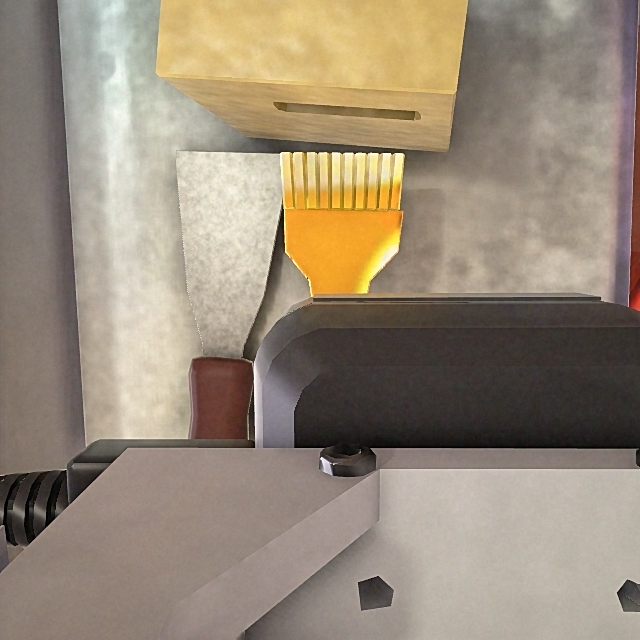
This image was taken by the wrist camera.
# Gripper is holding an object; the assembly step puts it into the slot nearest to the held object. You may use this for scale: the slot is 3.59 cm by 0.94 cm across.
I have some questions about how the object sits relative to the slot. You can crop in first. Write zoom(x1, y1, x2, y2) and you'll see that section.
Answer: zoom(190, 20, 430, 260)
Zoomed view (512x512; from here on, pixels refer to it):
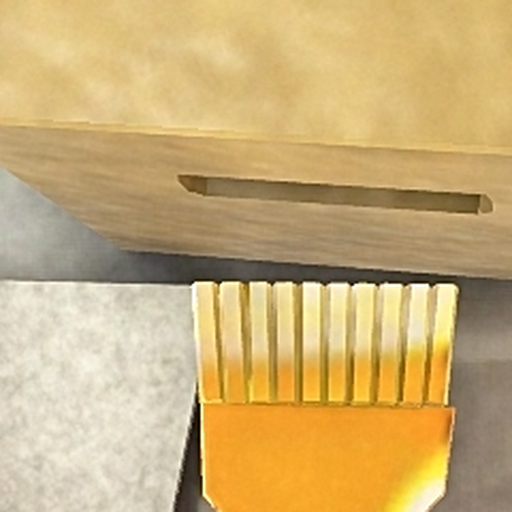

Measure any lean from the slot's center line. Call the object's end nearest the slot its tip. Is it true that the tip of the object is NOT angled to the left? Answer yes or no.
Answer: no

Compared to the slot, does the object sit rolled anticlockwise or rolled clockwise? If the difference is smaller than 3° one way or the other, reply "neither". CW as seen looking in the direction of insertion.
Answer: Clockwise

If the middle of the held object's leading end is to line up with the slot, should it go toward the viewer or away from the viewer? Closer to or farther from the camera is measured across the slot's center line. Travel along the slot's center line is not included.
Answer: Toward

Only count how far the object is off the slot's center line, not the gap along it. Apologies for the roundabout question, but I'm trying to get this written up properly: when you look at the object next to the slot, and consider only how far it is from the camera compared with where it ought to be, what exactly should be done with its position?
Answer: Move it closer to the camera

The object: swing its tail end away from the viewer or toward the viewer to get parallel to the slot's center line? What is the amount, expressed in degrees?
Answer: 2° away

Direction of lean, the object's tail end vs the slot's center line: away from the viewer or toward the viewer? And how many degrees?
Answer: 2° toward
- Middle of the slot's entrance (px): [334, 194]
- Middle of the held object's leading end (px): [324, 286]
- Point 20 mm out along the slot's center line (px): [314, 372]
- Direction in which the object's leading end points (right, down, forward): [0.01, -1.00, -0.07]

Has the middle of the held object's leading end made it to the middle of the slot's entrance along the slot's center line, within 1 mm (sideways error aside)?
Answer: No
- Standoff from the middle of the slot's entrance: 8.8 mm
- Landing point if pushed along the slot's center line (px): [332, 213]
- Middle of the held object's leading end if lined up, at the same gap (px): [325, 273]
